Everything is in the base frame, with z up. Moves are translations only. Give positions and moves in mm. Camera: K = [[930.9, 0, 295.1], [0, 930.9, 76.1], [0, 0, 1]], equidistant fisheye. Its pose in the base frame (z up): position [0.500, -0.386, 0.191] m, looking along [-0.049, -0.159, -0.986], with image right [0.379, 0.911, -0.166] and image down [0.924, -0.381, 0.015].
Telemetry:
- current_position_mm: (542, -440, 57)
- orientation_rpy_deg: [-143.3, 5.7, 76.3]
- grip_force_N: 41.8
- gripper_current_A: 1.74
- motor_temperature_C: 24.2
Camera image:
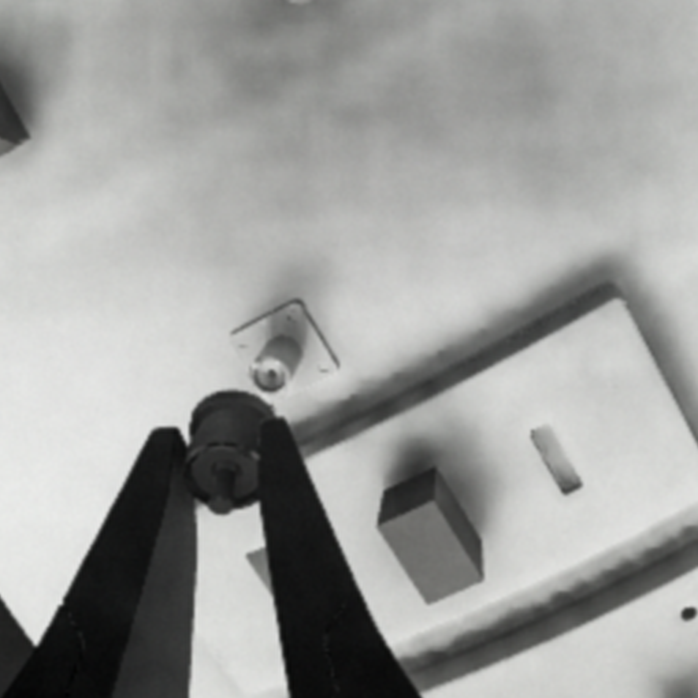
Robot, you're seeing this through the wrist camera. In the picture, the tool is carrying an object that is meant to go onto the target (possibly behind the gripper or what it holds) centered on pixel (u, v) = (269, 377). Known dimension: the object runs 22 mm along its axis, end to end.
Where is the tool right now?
(542, -440, 57)

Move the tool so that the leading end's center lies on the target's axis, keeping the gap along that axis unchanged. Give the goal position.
(543, -439, 57)

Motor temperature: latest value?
24.2 C
